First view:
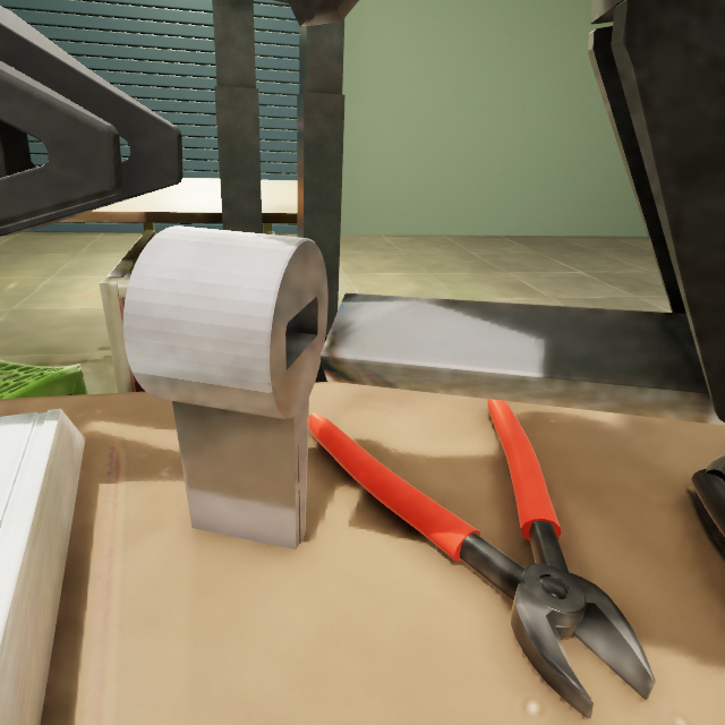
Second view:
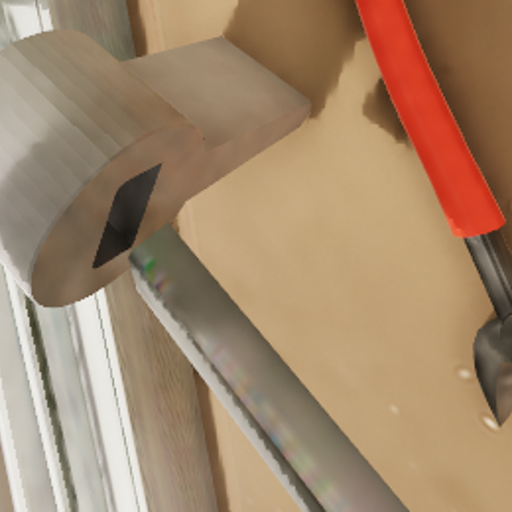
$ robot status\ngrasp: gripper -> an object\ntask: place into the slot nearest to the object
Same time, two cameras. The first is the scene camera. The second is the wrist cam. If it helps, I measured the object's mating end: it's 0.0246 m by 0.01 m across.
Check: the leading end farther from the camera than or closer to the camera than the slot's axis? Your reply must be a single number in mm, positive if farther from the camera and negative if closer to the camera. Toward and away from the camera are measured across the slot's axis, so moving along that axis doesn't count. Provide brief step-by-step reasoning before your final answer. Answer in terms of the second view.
The second view: leading end at x=151, y=258, slot at x=125, y=218
The first view: leading end at x=336, y=334, slot at x=303, y=330
Let g be the gap along the axis, d the offset away from the second view's camera, and s the offset to the right in the second view
s ≈ -2.0 mm
In the second view it looks 9.6 mm out along the axis: 0.92 g + 0.39 d = 9.6
In the first view it looks -0.1 mm across the axis (down is positive): 0.87 d + 0.5 s = -0.1
Solving: g = 10.0 mm, d = 1.0 mm
Answer: 1.0
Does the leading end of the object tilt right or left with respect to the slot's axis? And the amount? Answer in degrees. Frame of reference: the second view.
5° right
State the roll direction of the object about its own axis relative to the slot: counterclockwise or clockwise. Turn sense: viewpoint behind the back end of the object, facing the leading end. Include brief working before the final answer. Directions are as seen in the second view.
Across its leading end, its midline runs from x=132, y=274 to x=170, y=243
Matched to the slot, that would run from x=133, y=268 to x=169, y=249
So it's rolled about 27° counterclockwise
Answer: counterclockwise
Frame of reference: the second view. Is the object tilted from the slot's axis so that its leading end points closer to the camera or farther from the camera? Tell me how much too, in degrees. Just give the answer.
0°
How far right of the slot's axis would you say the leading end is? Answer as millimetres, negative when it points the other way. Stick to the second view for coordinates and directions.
-2.0
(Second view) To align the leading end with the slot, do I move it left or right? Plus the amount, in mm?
2.0 mm right
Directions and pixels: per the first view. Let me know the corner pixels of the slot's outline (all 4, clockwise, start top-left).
x=285, y=324, x=318, y=294, x=317, y=335, x=285, y=371
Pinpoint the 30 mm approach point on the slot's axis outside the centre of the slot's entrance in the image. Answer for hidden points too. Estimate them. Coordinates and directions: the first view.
x=411, y=344
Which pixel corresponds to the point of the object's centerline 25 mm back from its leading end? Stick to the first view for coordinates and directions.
x=429, y=342
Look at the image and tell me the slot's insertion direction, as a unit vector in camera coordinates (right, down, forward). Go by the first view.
[-0.97, -0.13, 0.18]
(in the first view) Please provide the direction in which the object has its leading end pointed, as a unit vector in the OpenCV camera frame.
[-0.96, -0.09, 0.27]
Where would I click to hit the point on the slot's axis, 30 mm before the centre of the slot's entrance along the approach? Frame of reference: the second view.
x=227, y=321
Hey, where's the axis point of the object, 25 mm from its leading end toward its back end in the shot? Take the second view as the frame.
x=231, y=360
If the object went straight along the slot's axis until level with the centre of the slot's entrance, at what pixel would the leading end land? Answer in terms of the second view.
x=120, y=226
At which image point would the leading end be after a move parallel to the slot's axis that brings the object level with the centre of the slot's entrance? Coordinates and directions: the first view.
x=300, y=329
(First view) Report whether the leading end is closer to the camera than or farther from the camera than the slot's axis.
closer
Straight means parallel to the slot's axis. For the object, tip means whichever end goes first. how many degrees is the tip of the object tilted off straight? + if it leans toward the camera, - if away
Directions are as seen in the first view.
-5°
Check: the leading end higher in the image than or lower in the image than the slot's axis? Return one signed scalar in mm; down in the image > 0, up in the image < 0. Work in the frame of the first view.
-0.1
